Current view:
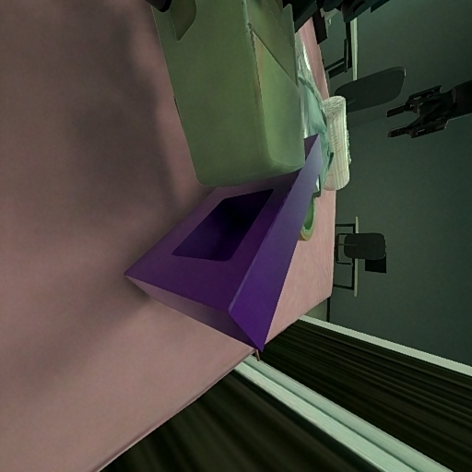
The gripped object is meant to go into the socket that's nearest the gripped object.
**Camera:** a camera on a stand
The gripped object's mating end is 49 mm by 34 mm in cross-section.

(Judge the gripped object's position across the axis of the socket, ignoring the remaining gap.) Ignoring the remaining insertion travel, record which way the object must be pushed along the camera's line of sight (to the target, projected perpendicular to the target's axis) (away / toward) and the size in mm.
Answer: Toward, 6.3 mm
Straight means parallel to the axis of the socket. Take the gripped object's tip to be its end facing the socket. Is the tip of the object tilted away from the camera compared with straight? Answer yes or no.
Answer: no
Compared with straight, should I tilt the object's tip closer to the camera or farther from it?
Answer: Farther from the camera.
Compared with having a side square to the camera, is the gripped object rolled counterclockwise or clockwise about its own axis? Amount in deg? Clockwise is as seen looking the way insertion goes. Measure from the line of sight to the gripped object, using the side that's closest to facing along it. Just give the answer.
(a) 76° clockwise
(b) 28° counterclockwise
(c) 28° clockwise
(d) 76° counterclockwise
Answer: c
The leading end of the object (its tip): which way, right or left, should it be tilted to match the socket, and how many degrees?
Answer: Right, 14°
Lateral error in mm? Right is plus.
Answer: 22.4 mm
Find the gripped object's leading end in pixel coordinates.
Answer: (257, 180)
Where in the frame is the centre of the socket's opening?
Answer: (225, 219)
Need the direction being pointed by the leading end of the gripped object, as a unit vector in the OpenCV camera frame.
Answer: [0.20, 0.95, 0.26]
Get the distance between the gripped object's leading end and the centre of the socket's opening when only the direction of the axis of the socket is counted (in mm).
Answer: 8.7 mm
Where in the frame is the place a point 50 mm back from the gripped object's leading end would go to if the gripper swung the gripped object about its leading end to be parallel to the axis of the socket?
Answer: (206, 35)
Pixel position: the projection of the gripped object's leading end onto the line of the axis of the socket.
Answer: (217, 204)
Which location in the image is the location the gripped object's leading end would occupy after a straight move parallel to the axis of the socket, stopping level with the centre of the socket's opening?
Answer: (263, 196)
